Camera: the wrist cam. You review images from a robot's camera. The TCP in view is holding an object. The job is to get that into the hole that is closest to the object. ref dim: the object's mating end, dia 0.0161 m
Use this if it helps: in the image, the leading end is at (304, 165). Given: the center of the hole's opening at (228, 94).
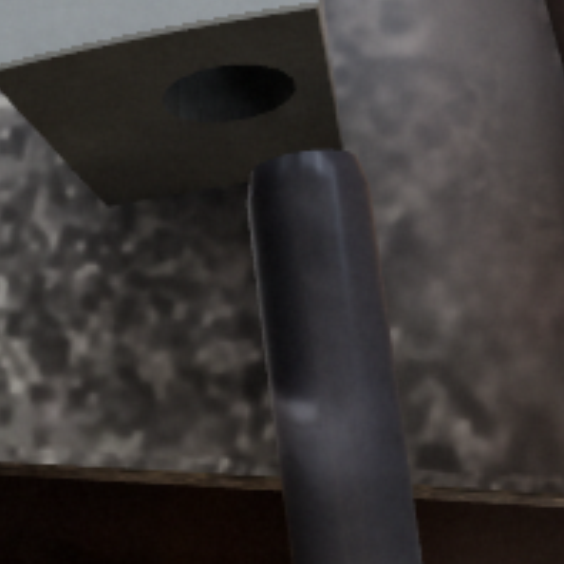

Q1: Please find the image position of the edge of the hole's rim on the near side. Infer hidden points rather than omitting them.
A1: (223, 65)

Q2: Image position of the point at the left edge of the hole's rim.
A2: (160, 104)

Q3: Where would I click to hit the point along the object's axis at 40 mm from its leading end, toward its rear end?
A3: (344, 471)

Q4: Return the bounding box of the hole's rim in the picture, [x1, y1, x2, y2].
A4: [160, 64, 295, 121]

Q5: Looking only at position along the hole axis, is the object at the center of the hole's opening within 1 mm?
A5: No

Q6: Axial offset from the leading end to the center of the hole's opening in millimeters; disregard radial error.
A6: 12 mm

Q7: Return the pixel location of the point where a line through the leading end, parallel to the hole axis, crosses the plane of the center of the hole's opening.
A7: (294, 84)

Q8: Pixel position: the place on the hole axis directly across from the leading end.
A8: (237, 176)

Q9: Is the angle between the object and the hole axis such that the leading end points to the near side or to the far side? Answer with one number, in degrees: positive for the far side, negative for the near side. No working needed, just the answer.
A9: -4

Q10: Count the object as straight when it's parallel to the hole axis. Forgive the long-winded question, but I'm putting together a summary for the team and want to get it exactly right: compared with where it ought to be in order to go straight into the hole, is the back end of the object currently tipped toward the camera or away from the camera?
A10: Away

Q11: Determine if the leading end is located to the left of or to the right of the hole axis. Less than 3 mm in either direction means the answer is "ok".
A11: Right

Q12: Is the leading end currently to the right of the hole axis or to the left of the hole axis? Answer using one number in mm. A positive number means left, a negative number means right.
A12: -9

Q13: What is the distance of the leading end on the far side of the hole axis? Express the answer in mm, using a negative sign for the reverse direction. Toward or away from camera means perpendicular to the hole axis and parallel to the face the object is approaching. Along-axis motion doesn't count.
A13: -1

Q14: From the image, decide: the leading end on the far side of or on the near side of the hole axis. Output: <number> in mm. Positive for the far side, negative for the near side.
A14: -1
